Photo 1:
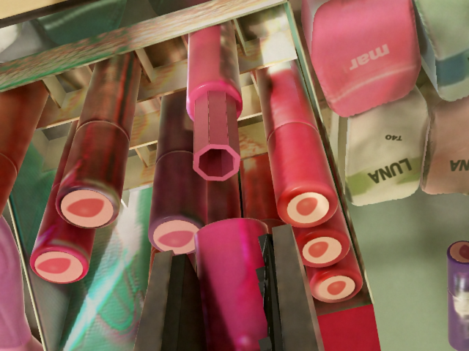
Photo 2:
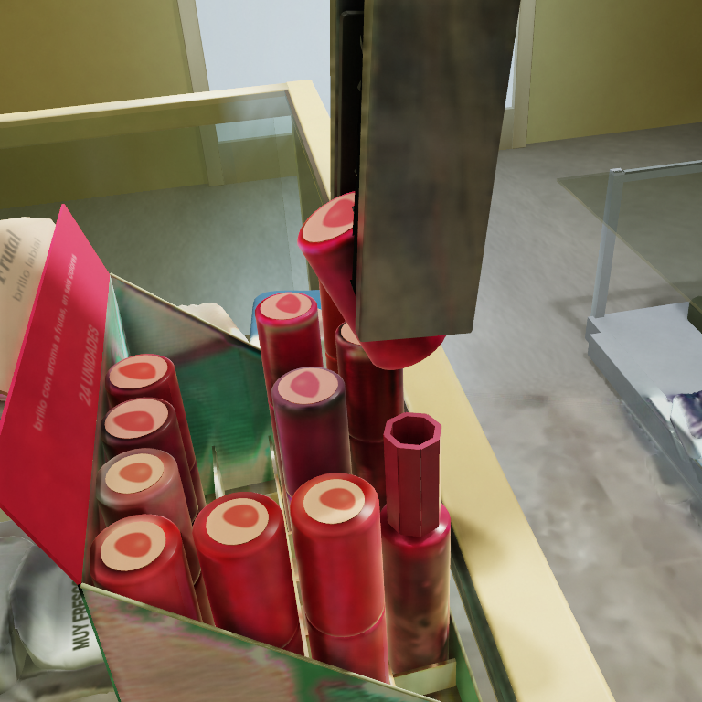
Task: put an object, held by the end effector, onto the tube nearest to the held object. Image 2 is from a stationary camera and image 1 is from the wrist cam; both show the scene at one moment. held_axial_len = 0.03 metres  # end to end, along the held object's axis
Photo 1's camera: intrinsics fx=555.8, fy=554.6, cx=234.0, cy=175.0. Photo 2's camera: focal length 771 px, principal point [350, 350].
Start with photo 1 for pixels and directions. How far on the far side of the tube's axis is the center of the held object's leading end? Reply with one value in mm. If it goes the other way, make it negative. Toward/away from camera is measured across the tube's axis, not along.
0.3
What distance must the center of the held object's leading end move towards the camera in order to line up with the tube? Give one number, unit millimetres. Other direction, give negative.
0.3
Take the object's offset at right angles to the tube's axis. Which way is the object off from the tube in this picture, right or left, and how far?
Right, 2.6 mm
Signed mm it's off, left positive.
-2.6 mm
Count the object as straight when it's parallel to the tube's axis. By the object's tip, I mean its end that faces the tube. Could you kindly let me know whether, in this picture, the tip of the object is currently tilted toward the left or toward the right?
The tip is tilted toward the left.
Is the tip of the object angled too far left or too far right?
Too far left
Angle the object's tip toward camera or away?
away
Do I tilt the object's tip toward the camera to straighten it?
No.
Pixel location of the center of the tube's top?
[216, 163]
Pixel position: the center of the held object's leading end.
[230, 231]
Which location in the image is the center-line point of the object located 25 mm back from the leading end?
[247, 343]
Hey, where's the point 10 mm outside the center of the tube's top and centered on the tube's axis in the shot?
[217, 188]
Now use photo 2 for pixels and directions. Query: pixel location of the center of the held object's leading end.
[409, 339]
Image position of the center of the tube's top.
[412, 429]
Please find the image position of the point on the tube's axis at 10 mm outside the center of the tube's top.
[411, 393]
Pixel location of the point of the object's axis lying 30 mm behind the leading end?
[337, 217]
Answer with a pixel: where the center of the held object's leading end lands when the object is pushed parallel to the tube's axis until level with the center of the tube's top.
[411, 437]
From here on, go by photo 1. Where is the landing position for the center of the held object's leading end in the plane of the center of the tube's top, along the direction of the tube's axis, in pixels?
[226, 163]
